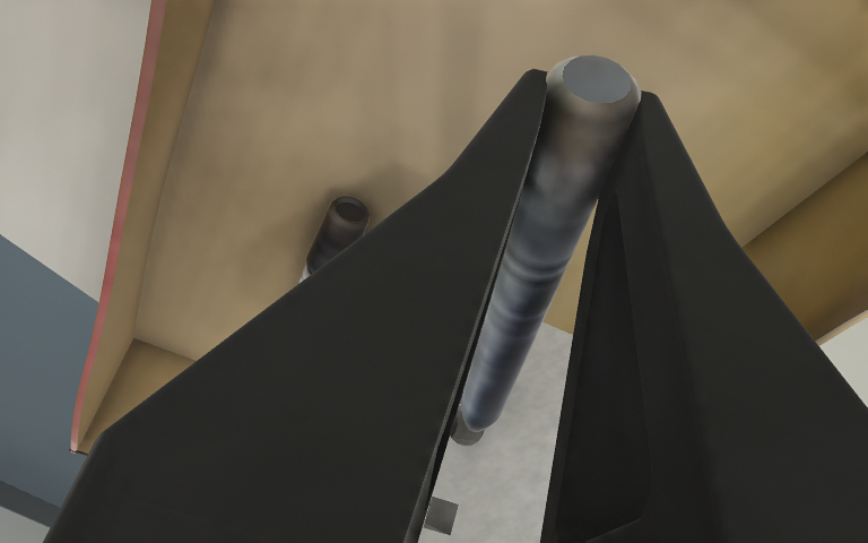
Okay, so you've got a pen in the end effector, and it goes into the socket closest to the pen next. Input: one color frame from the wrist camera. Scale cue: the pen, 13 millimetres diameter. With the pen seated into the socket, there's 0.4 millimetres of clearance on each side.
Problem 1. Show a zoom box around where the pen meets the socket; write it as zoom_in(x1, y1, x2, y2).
zoom_in(390, 320, 580, 510)
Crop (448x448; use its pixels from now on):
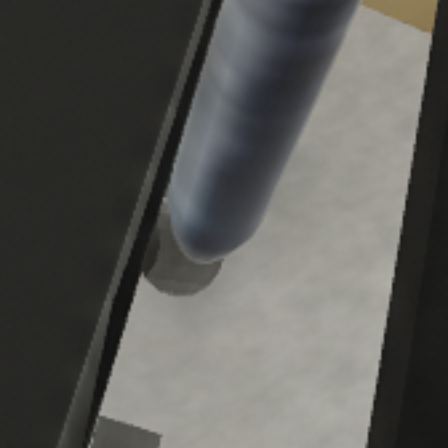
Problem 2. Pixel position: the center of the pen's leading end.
(201, 241)
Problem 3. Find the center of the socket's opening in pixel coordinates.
(180, 245)
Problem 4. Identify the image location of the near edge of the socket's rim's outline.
(135, 242)
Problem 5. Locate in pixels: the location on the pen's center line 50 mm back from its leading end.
(250, 105)
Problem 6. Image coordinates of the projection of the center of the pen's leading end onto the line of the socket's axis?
(185, 246)
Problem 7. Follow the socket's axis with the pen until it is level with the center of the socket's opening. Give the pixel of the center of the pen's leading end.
(196, 241)
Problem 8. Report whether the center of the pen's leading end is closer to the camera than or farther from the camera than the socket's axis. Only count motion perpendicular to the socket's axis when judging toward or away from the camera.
farther
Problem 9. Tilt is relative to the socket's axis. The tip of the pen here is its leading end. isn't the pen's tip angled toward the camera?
no
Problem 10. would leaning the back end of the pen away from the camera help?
yes
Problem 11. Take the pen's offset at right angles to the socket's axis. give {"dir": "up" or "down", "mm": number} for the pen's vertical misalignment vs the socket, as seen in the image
{"dir": "up", "mm": 1}
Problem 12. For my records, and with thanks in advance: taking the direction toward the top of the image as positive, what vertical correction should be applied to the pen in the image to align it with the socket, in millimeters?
-1 mm
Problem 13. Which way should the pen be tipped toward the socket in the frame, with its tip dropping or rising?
rising
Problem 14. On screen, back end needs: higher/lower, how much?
Lower, 18°
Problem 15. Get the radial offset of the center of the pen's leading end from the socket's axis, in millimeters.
3 mm
